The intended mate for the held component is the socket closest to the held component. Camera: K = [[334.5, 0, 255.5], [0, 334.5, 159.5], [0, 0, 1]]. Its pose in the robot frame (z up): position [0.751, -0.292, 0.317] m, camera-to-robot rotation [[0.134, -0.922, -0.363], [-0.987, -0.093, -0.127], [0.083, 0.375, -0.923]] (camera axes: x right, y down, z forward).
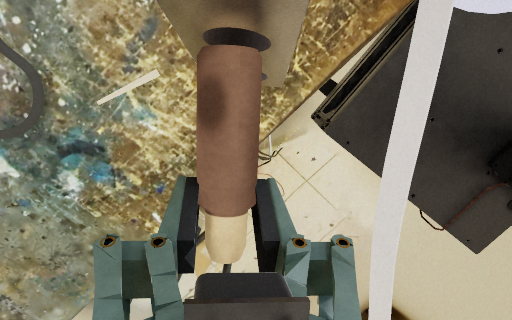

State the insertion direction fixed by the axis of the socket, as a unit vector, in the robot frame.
[0.93, 0.00, -0.37]
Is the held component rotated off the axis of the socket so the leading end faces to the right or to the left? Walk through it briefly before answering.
Leading end at (230, 49)
50 mm back along its center line: (228, 142)
If it were straight, that would be at (221, 142)
The difference has a component of 6.8 px to the right
At about 1.84 px/mm, that's 6.8 / 1.84 = 3.7 mm
Its rear end leans asin(3.7 / 50) = 4° that way, so its leading end points to the left
=> Left
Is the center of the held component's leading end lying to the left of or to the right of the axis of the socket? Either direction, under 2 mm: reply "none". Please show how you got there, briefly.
Leading end at (230, 49), socket at (236, 41)
Gap along the axis ≈ 4.8 mm
Pushed straight in, it lands at (230, 40)
Its miss has a component of 6.0 px to the left
Scale that way ≈ 1.88 px/mm
Offset = 6.0 / 1.88 = 3.2 mm
=> Left
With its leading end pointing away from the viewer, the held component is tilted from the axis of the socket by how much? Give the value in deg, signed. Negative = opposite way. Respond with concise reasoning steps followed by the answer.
If it were straight, the held component would be seen about 72° from end-on
It's seen about 82° from end-on
Its rear end leans 82 - 72 = 10° away from the viewer, so its leading end points toward the viewer
=> -10
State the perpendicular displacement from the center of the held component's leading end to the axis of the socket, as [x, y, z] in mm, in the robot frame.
[0.0, -3.2, 0.0]
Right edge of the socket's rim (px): (271, 45)
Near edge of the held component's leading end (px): (230, 44)
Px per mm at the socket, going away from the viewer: 0.7
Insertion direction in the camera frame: [0.09, -1.00, 0.00]
